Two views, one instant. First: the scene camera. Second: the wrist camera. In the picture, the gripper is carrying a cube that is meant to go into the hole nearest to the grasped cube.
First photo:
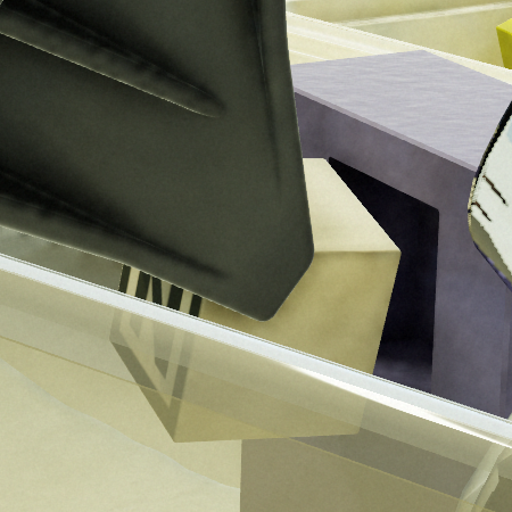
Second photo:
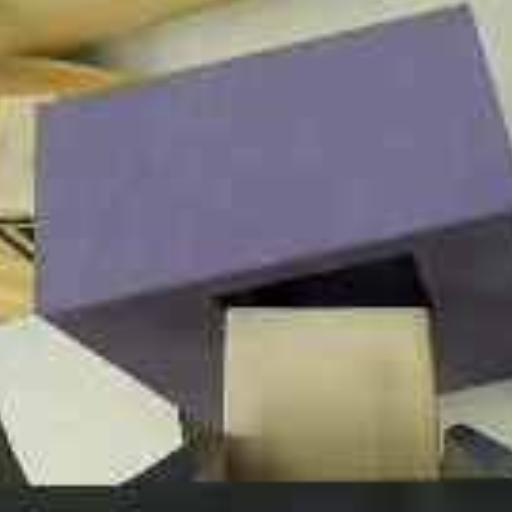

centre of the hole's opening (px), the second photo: (329, 303)

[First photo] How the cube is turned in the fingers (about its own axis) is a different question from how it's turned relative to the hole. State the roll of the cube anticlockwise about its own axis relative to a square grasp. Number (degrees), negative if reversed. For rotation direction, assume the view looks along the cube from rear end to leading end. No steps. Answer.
-1
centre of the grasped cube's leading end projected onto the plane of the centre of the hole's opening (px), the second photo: (320, 308)
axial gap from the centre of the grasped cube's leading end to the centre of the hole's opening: 5.0 mm
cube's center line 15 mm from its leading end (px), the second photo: (328, 453)

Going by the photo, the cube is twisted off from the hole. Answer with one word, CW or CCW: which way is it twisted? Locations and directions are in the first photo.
CW

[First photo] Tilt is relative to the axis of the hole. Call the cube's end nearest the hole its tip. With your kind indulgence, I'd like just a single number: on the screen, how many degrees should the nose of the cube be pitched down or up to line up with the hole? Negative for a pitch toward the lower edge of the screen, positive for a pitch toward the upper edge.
+7°

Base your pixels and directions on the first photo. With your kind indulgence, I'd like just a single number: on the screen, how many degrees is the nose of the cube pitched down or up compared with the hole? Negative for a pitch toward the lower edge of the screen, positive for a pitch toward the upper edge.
-7°

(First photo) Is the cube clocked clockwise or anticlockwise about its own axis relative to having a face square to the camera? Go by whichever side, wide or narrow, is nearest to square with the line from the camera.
clockwise
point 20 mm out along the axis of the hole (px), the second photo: (353, 448)
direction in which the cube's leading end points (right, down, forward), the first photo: [0.88, 0.00, 0.47]
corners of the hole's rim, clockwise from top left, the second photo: (210, 297), (411, 252), (434, 309), (260, 347)
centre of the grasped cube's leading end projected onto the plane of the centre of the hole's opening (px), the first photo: (371, 289)
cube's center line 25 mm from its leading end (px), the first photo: (186, 297)

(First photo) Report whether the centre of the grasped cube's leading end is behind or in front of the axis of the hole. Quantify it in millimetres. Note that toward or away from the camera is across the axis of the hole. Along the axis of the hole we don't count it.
behind, 2.2 mm

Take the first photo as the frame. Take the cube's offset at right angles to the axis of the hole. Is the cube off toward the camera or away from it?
away
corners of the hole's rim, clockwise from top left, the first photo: (328, 156), (439, 208), (429, 416), (321, 354)
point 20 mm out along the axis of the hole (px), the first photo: (262, 303)
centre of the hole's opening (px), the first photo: (378, 284)
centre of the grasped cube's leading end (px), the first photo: (342, 294)

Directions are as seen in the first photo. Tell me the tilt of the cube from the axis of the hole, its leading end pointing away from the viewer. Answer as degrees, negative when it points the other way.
-5

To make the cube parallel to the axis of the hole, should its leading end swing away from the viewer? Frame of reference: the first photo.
yes
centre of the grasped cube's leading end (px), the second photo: (325, 343)

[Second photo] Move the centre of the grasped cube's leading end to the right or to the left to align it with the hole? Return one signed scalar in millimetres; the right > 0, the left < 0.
1.6
